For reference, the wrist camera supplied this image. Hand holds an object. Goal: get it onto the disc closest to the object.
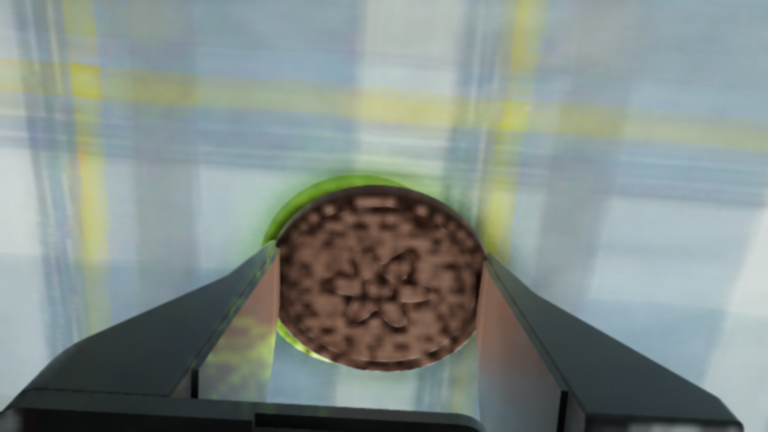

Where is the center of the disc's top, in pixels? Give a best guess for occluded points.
[356, 281]
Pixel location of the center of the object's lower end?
[379, 274]
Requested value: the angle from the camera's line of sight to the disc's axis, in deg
31
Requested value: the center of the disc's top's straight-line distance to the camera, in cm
19.0 cm
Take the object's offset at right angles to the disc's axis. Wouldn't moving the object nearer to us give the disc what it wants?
No
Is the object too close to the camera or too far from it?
Too close
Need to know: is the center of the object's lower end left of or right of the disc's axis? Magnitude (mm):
4.9 mm right
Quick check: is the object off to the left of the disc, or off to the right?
It's off to the right.
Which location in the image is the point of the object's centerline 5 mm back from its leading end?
[378, 286]
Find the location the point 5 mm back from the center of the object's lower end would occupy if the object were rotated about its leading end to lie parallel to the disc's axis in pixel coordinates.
[379, 286]
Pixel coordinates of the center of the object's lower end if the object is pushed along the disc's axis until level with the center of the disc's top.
[379, 271]
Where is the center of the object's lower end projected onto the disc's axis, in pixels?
[356, 285]
